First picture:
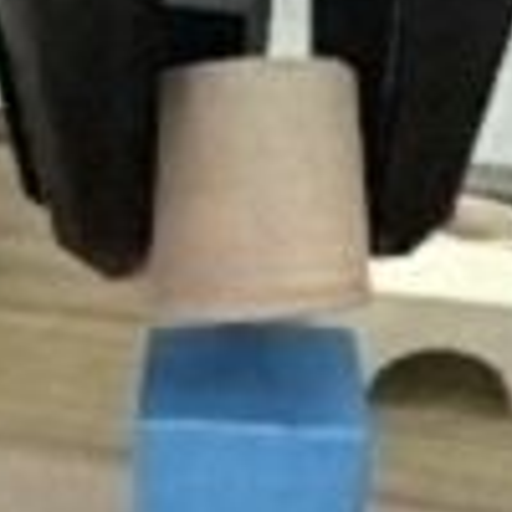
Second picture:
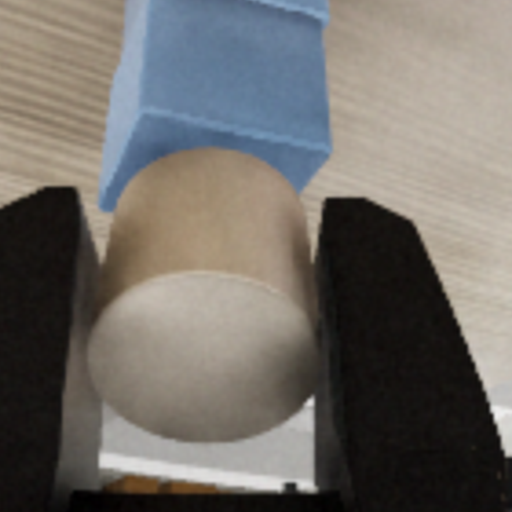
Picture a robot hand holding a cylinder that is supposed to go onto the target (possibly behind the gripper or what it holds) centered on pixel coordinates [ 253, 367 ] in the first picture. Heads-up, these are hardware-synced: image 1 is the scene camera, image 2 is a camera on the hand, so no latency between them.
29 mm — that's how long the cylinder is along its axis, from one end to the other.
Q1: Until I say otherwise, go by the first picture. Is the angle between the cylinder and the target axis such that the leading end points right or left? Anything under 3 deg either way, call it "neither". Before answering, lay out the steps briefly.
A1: Leading end at x=260, y=315
20 mm back along its center line: x=246, y=157
If it were straight, that would be at x=274, y=165
The difference has a component of 29.2 px left
At about 8.16 px/mm, that's 29.2 / 8.16 = 3.6 mm
Its rear end leans asin(3.6 / 20) = 10° that way, so its leading end points right
Answer: right
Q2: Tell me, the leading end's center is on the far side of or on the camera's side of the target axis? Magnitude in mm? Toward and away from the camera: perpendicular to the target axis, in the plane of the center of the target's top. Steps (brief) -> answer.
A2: The first picture: leading end at x=260, y=315, target at x=253, y=367
The second picture: leading end at x=210, y=230, target at x=208, y=186
Let g be the gap along the axis, d the offset away from the first picture's camera, and s the offset to the right in the first picture
s ≈ 0.3 mm
In the first picture it looks 6.6 mm out along the axis: 0.87 g + 0.49 d = 6.6
In the second picture it looks 6.5 mm out along the axis: 0.85 g - 0.5 d + 0.19 s = 6.5
Solving: g = 7.6 mm, d = 0.0 mm
Answer: 0.0 mm
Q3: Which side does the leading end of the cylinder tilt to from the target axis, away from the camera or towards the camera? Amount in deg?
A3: towards, 25 deg
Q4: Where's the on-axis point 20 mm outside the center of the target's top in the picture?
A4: x=266, y=224
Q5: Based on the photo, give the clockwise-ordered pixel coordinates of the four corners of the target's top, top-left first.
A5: x=150, y=311, x=356, y=325, x=375, y=432, x=131, y=417
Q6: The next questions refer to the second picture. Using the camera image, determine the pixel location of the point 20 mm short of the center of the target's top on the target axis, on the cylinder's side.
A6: x=207, y=307
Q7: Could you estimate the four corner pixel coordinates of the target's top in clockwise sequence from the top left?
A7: x=138, y=114, x=336, y=155, x=263, y=243, x=94, y=214
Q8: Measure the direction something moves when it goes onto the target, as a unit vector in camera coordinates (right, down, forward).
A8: [0.01, -0.82, 0.57]
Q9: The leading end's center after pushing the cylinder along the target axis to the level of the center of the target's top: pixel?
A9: x=210, y=187
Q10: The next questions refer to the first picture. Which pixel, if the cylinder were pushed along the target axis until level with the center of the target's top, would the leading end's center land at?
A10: x=256, y=367
